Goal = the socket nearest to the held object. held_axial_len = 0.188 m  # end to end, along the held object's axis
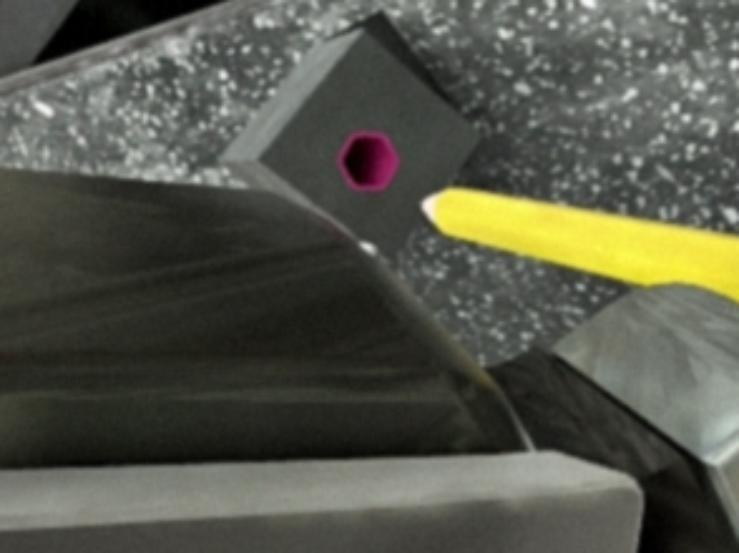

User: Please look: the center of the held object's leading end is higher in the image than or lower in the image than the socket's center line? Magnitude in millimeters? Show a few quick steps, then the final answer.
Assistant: Leading end at (419, 203), socket at (368, 161)
Gap along the axis ≈ 27.1 mm
Pushed straight in, it lands at (358, 200)
Its miss has a component of 39.7 px down in the image
Scale that way ≈ 5.72 px/mm
Offset = 39.7 / 5.72 = 6.9 mm
Final answer: Lower, 6.9 mm

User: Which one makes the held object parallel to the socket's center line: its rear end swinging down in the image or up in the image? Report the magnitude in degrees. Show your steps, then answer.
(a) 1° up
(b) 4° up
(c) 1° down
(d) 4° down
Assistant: Leading end at (419, 203)
50 mm back along its center line: (603, 243)
If it were straight, that would be at (590, 210)
The difference has a component of 33.5 px down in the image
At about 8.74 px/mm, that's 33.5 / 8.74 = 3.8 mm
Its rear end leans asin(3.8 / 50) = 4° that way, so its leading end points up in the image
Final answer: b

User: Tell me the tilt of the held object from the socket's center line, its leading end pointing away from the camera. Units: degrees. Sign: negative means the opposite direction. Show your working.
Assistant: If it were straight, the held object would be seen about 23° from end-on
It's seen about 25° from end-on
Its rear end leans 25 - 23 = 2° away from the camera, so its leading end points toward the camera
Final answer: -2

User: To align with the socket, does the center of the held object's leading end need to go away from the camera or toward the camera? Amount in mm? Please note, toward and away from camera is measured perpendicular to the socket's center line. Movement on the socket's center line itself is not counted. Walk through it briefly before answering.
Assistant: Leading end at (419, 203), socket at (368, 161)
Gap along the axis ≈ 27.1 mm
Pushed straight in, it lands at (358, 200)
Its miss has a component of 10.4 px toward the camera
Scale that way ≈ 5.56 px/mm
Offset = 10.4 / 5.56 = 1.9 mm
Final answer: Away, 1.9 mm

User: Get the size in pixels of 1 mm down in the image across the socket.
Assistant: 5.7

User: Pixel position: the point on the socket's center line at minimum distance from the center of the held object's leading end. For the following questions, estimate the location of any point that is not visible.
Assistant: (430, 158)

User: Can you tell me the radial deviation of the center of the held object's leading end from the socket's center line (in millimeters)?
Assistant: 7.2 mm

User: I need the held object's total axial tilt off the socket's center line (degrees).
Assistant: 5°
